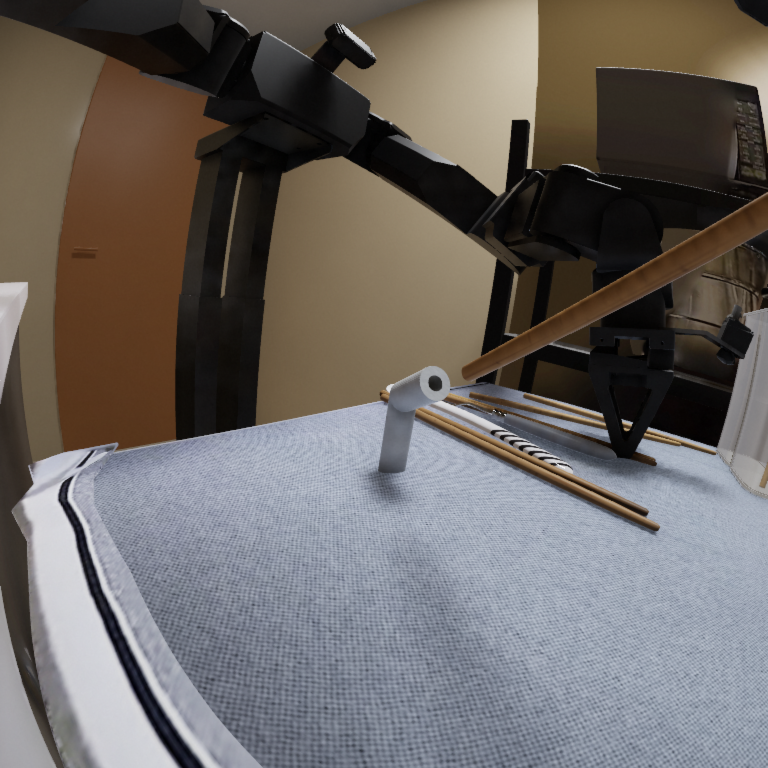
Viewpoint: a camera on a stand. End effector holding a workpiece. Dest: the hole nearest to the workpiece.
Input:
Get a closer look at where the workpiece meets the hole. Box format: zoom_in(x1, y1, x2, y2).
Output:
zoom_in(400, 320, 550, 470)
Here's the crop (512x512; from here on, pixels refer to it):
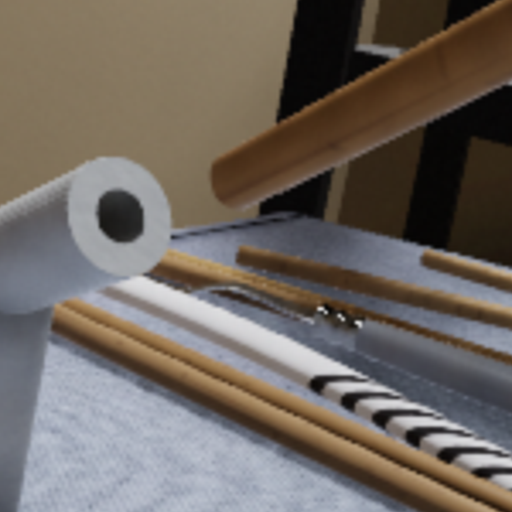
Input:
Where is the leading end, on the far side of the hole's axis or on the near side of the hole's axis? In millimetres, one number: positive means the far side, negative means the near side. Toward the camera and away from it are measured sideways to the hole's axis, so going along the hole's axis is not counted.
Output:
-4.7
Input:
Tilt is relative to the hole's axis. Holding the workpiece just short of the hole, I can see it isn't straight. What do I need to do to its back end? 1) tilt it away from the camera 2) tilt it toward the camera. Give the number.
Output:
2
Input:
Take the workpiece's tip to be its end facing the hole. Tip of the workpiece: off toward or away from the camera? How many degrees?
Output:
Toward, 2°
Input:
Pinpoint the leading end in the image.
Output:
[230, 183]
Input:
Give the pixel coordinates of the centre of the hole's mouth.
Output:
[120, 216]
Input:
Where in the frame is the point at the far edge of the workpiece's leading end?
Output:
[250, 175]
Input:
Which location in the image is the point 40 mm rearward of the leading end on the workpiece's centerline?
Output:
[496, 46]
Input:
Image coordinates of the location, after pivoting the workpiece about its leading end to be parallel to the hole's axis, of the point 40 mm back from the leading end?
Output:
[500, 72]
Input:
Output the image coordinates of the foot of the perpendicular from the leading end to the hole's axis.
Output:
[255, 159]
